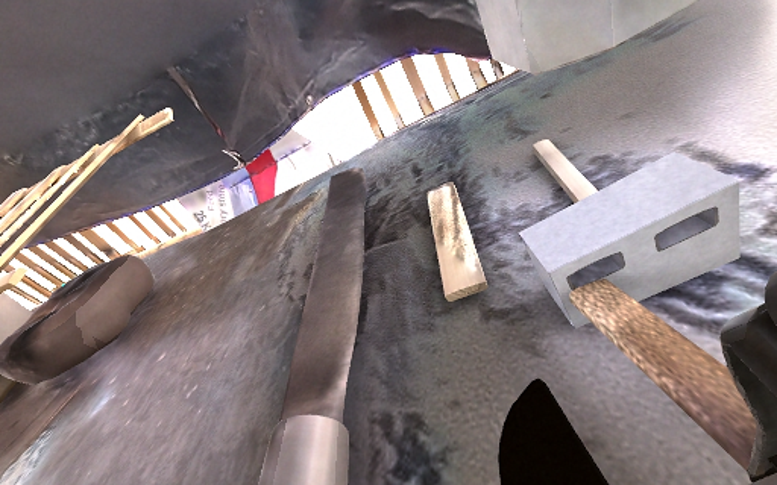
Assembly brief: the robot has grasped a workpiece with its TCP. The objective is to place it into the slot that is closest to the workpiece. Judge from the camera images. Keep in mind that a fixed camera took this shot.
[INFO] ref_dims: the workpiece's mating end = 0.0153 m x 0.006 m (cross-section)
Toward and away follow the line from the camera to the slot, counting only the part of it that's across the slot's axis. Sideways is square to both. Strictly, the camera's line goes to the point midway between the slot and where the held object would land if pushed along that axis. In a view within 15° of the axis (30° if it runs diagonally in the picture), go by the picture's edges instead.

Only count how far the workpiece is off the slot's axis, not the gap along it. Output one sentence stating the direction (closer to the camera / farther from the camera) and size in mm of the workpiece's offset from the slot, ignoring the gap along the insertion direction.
The workpiece is 4 mm farther from the camera.
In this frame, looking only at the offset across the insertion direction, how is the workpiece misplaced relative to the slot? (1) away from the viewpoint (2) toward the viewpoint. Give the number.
1
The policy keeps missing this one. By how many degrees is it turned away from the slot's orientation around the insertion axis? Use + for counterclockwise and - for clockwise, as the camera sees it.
-13.6°
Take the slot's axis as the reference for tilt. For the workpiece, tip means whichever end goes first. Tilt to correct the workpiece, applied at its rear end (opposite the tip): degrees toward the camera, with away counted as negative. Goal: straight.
-2.0°
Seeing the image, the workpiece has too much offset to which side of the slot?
The left
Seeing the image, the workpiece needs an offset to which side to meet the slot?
The right
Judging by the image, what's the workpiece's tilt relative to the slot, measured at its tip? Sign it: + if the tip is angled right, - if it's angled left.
-8.4°
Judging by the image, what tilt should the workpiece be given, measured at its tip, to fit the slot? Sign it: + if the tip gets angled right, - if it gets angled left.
8.4°
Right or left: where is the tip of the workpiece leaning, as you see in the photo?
left
